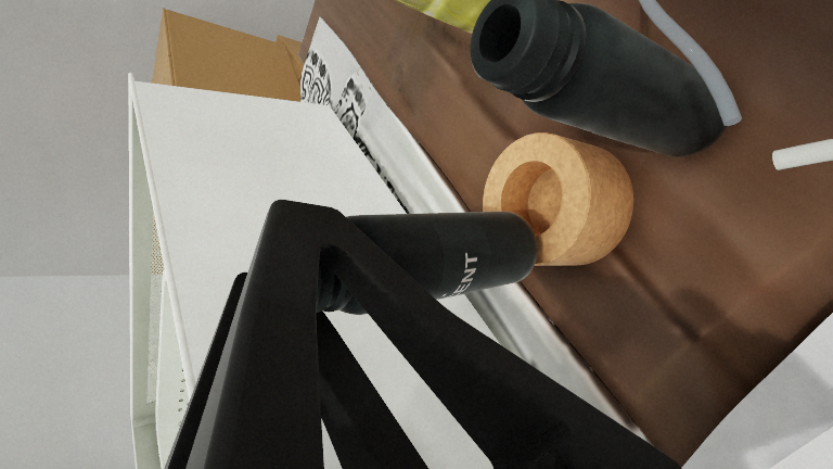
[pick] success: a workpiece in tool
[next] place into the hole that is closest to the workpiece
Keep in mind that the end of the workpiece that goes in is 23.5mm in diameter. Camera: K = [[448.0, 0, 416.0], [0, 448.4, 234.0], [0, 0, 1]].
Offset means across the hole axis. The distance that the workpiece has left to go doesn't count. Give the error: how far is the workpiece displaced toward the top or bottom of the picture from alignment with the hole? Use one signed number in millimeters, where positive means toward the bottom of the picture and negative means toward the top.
+16.3 mm
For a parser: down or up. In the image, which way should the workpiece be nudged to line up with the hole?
up
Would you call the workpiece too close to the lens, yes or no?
No
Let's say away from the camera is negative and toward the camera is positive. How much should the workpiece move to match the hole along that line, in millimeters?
+2.7 mm
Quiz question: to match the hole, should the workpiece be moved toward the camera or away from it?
Toward it
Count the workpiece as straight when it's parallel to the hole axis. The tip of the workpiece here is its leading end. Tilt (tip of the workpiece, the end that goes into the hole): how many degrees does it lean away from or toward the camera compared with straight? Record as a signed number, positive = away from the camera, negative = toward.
6°
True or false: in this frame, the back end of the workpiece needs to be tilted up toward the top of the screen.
True
